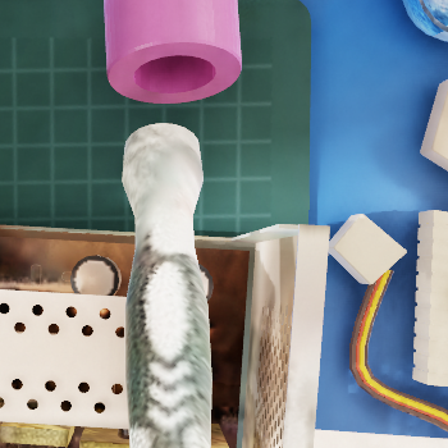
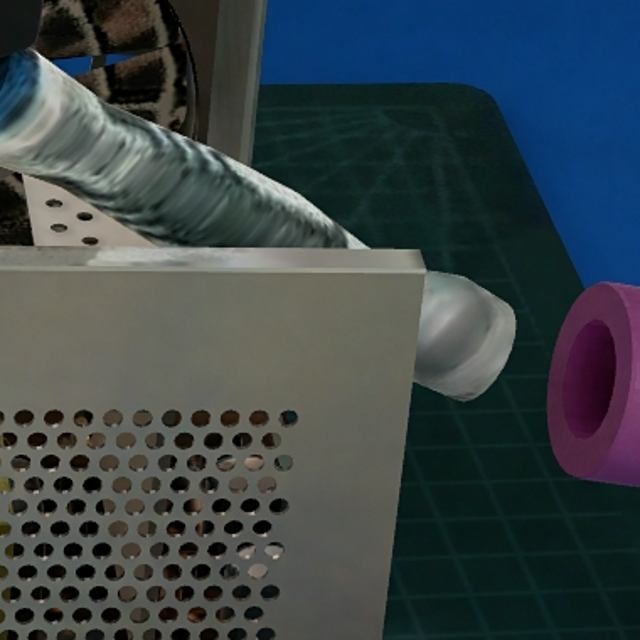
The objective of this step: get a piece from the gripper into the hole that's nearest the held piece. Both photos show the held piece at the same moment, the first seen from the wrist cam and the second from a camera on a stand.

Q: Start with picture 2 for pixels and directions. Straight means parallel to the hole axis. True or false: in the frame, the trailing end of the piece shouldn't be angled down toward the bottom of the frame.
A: False
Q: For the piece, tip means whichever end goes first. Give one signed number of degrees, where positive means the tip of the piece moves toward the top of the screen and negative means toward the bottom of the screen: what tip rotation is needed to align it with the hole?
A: 16
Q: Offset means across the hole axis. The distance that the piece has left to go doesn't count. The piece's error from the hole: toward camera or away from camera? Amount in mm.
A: Away from camera, 3 mm.
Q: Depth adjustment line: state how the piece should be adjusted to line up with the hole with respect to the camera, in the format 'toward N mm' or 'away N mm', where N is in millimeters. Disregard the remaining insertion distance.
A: toward 3 mm
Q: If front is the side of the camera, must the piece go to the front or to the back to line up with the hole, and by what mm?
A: To the front, 3 mm.
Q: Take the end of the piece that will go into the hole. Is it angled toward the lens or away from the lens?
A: Away from the lens
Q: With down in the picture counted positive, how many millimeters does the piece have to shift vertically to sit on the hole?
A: 1 mm
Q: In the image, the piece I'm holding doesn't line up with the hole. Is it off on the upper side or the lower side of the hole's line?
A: upper
